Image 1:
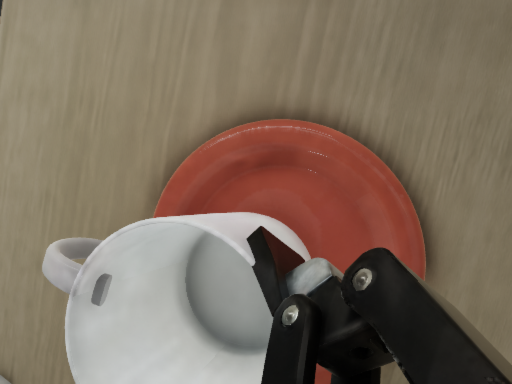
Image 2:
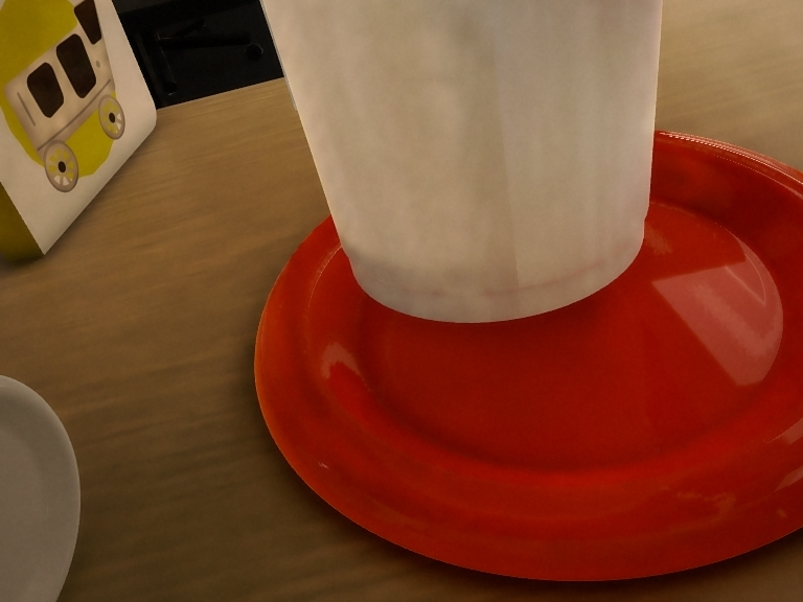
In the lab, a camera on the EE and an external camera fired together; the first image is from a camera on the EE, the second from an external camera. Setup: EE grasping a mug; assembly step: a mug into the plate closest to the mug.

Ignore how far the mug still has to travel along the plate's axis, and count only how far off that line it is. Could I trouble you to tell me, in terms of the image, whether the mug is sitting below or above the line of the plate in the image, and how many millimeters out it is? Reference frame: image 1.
Below, 8.0 mm
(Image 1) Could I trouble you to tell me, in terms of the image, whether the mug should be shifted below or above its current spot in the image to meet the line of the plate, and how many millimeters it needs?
Above, 8.0 mm
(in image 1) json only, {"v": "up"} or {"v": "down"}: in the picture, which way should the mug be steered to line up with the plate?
{"v": "up"}
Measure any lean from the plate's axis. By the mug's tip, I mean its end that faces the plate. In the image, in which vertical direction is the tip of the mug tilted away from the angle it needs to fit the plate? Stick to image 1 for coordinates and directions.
Down
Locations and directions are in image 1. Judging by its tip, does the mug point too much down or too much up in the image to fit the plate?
down
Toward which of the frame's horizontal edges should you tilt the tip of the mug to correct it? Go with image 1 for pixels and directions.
Toward the top edge
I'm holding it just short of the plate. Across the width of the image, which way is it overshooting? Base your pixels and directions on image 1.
To the left.
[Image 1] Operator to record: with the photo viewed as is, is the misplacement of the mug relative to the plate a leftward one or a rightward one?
Leftward
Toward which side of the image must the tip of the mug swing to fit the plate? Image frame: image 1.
Left
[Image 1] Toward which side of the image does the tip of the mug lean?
Right
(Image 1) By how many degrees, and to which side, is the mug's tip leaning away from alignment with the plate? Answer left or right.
4 degrees, right
